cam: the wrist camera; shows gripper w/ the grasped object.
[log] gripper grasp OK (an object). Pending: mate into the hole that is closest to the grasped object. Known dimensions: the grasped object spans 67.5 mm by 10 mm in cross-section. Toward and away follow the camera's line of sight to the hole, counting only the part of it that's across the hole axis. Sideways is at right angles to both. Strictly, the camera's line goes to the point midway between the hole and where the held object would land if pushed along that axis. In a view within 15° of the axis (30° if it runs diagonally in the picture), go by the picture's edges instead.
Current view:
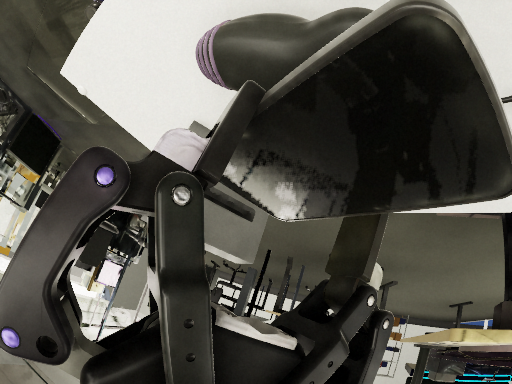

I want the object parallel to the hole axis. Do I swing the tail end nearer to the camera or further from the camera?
Further
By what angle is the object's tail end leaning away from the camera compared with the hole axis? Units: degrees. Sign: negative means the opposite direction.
-5
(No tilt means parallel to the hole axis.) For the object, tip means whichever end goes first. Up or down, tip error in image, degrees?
Up 3°
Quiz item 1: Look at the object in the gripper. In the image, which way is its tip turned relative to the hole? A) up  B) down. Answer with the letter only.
A
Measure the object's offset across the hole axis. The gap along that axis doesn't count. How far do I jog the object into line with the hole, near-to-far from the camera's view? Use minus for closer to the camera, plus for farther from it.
+14.8 mm
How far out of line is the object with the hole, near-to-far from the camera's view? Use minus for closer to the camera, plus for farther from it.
-14.8 mm
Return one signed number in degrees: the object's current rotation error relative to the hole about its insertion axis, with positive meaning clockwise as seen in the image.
4
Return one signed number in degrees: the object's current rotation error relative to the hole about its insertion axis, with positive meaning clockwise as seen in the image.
4
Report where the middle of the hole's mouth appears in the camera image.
(220, 198)
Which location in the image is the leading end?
(242, 188)
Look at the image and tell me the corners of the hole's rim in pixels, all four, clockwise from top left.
(187, 172), (256, 210), (252, 222), (180, 185)
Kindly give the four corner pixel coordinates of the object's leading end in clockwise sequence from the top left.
(206, 155), (280, 206), (275, 219), (198, 168)
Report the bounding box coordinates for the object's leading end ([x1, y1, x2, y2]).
[198, 155, 280, 219]
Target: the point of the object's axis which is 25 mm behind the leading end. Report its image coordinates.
(263, 181)
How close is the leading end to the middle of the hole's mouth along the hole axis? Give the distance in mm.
60.9 mm
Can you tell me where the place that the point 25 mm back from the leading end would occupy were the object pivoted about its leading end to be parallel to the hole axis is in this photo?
(265, 178)
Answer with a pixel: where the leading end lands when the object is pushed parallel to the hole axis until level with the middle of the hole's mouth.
(205, 205)
